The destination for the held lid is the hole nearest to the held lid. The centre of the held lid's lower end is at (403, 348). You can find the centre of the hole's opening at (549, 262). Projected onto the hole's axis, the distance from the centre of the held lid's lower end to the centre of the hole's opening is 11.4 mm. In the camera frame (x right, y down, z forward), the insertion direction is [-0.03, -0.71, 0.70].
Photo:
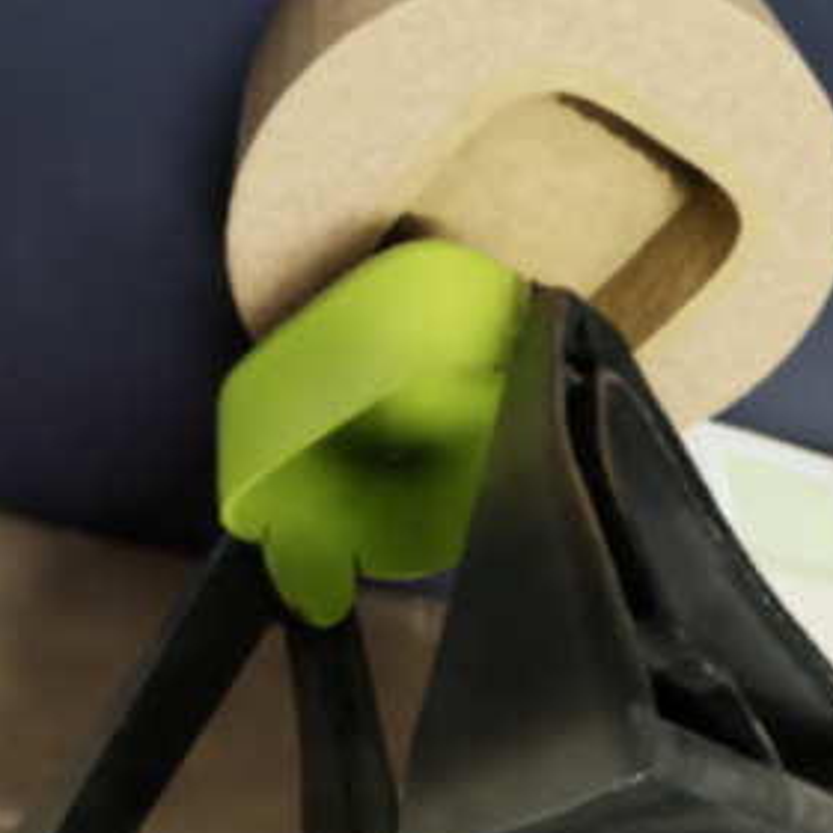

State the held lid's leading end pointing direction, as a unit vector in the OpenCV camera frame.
[-0.15, -0.82, 0.55]
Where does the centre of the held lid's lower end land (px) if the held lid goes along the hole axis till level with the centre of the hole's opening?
(399, 293)
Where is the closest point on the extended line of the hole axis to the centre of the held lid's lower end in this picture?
(561, 315)
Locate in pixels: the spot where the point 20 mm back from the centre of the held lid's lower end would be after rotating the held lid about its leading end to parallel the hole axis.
(411, 460)
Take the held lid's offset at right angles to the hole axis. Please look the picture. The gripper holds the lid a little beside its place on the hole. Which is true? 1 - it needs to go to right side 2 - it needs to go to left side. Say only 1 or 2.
1
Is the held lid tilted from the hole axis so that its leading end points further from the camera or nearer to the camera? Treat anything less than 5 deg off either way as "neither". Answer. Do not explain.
nearer
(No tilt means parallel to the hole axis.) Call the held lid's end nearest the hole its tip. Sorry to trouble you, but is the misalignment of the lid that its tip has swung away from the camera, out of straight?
No
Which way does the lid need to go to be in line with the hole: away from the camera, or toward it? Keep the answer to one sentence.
It needs to go toward the camera.
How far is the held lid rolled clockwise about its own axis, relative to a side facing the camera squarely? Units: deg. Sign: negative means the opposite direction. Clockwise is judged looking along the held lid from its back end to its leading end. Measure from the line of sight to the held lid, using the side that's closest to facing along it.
-36
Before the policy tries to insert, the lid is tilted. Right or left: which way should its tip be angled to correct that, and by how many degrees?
Right, 5 degrees
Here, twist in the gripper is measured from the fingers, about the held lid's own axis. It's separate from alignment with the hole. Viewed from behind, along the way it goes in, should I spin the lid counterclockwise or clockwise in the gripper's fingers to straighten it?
counterclockwise
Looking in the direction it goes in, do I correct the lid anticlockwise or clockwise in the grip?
anticlockwise
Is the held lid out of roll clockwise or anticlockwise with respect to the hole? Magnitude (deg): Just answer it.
11 deg clockwise
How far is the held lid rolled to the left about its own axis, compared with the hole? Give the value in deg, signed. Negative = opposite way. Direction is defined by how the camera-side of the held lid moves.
-11
